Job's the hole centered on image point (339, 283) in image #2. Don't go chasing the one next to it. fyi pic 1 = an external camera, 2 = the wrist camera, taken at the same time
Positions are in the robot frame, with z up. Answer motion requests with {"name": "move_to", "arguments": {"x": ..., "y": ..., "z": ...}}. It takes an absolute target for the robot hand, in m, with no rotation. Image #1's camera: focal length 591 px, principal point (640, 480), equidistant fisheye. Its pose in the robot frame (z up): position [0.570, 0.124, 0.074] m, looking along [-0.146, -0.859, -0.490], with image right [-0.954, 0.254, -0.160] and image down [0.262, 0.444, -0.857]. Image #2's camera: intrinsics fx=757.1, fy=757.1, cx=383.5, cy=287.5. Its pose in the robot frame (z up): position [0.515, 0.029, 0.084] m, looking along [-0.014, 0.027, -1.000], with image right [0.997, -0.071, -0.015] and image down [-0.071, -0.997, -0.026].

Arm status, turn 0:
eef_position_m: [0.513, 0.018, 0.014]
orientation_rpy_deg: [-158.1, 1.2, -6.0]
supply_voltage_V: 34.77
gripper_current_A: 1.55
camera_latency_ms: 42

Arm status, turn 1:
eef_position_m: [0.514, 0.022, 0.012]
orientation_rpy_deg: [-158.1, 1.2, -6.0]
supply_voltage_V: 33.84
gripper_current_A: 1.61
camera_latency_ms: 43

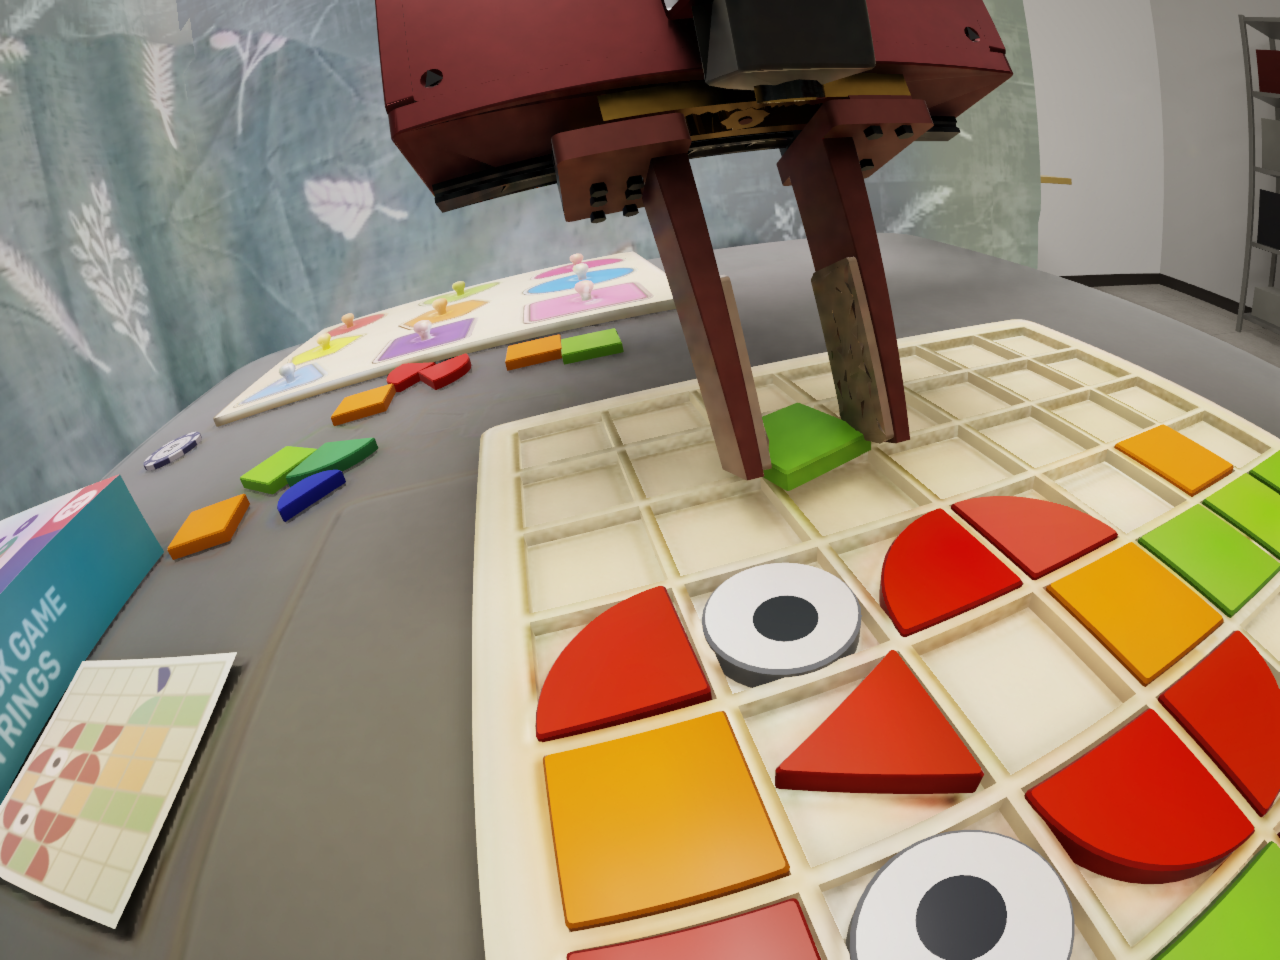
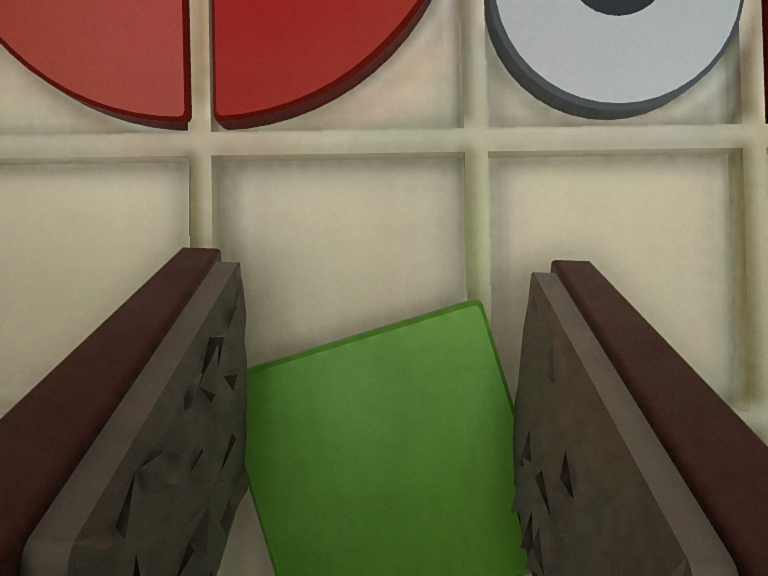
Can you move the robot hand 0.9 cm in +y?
{"name": "move_to", "arguments": {"x": 0.514, "y": 0.031, "z": 0.012}}
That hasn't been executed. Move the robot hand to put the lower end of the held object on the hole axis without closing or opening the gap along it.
{"name": "move_to", "arguments": {"x": 0.510, "y": 0.040, "z": 0.012}}
